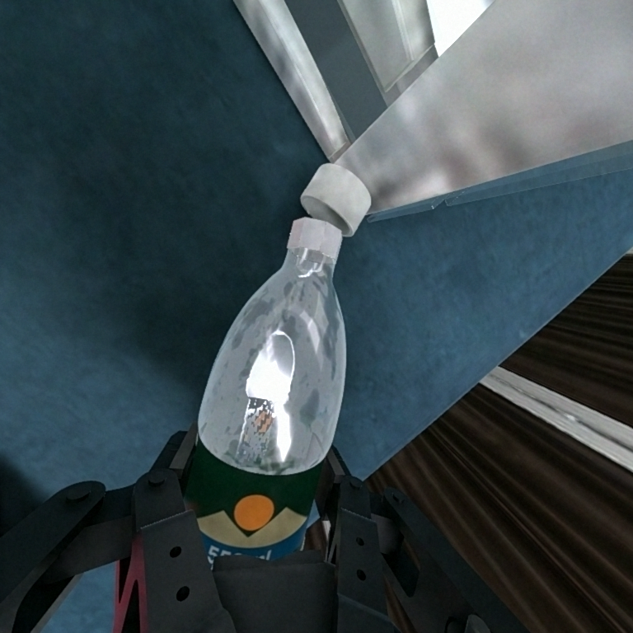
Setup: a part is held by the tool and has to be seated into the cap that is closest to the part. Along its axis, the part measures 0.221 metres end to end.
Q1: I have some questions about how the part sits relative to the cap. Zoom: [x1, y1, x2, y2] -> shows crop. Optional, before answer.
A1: [110, 160, 370, 420]
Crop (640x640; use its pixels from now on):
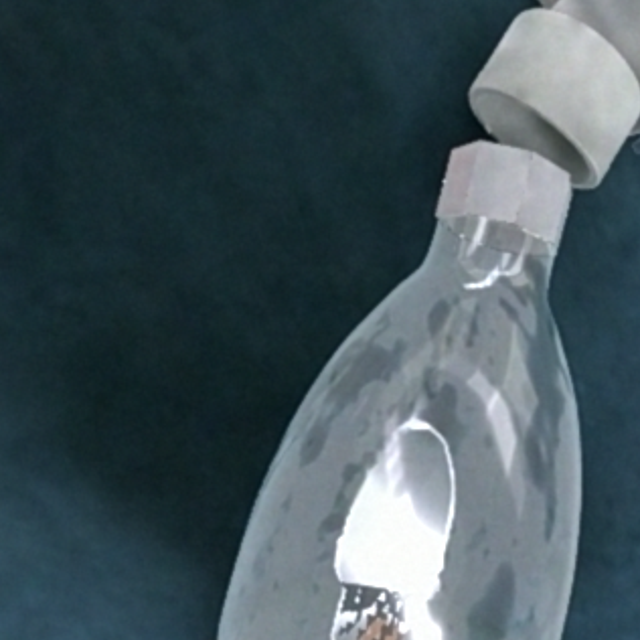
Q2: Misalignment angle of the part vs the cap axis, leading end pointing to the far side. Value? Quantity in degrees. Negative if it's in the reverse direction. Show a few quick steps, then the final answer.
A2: If it were straight, the part would be seen about 76° from end-on
It's seen about 71° from end-on
Its back end leans 76 - 71 = 5° to the near side, so its leading end points to the far side
Final answer: 5
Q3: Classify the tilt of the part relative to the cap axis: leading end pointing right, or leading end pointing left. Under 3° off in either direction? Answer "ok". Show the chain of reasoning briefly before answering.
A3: Leading end at (514, 172)
50 mm back along its center line: (453, 403)
If it were straight, that would be at (389, 373)
The difference has a component of 68.7 px right
At about 4.72 px/mm, that's 68.7 / 4.72 = 14.6 mm
Its back end leans asin(14.6 / 50) = 17° that way, so its leading end points left
Final answer: left
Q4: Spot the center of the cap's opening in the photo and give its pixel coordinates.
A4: (533, 142)
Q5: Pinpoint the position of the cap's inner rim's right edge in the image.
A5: (587, 182)
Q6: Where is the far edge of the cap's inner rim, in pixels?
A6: (523, 159)
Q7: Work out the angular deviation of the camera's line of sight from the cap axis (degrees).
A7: 72°
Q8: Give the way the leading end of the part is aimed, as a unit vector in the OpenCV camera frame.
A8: [0.25, -0.97, -0.02]
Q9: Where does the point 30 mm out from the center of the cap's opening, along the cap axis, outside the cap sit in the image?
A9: (457, 265)
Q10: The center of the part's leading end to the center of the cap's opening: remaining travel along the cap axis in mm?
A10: 7.2 mm
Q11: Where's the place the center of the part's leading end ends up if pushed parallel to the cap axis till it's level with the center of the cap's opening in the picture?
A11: (532, 142)
